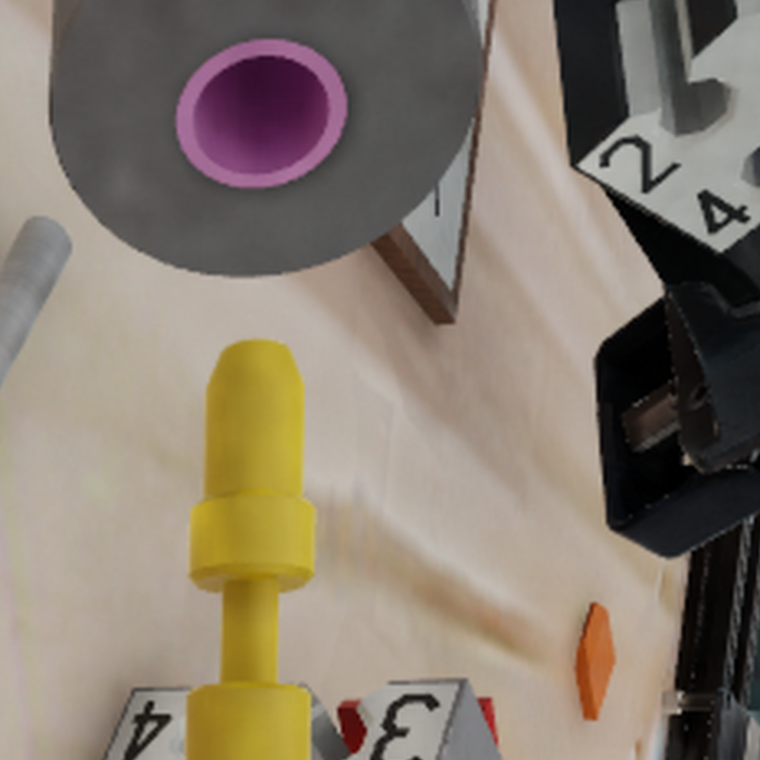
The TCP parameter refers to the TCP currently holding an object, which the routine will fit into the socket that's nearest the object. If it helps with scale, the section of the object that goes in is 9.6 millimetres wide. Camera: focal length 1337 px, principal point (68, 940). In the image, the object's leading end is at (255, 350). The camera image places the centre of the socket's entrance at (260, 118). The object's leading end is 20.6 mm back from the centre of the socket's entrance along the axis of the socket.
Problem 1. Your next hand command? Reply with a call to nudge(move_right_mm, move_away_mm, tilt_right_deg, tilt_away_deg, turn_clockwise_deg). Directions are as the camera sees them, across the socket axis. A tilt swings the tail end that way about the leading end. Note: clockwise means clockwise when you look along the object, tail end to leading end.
nudge(0.4, -1.7, 1, -20, 0)

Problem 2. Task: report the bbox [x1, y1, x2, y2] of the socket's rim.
[192, 55, 329, 174]

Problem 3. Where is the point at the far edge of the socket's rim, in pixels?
(260, 174)

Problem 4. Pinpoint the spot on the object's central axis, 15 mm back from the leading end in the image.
(251, 551)

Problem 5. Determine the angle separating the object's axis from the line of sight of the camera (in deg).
69

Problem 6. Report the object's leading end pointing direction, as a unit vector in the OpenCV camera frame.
[0.01, -1.00, -0.05]

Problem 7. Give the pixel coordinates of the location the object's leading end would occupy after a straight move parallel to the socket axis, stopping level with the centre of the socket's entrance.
(255, 136)
